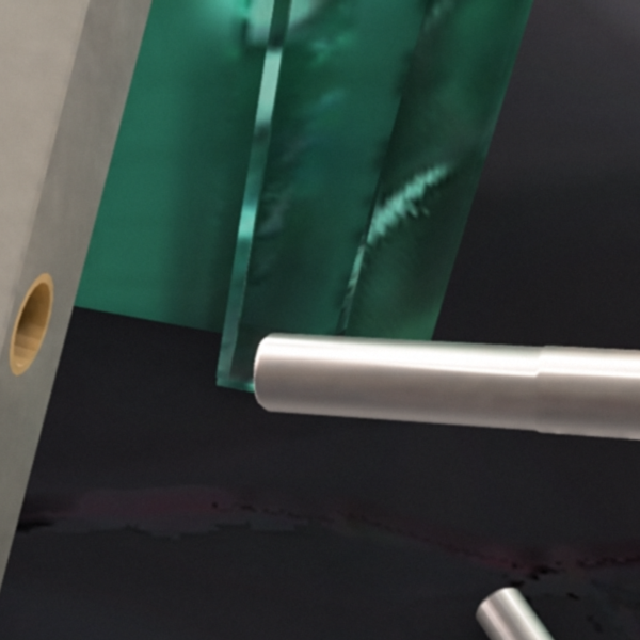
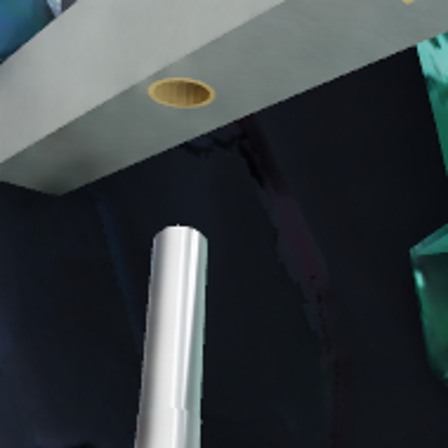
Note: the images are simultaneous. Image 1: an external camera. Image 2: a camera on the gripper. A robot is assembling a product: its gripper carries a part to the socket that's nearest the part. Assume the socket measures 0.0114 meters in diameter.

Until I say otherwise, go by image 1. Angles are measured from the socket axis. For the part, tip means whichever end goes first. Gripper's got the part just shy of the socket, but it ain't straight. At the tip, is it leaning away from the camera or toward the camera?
Away
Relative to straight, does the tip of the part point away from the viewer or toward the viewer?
away
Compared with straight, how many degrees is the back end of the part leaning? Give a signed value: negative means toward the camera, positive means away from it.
-13°
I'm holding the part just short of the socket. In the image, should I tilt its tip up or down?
Up
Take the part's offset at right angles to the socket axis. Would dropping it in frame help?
Yes
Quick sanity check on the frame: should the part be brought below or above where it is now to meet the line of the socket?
Below
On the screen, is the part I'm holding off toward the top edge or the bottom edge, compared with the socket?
top
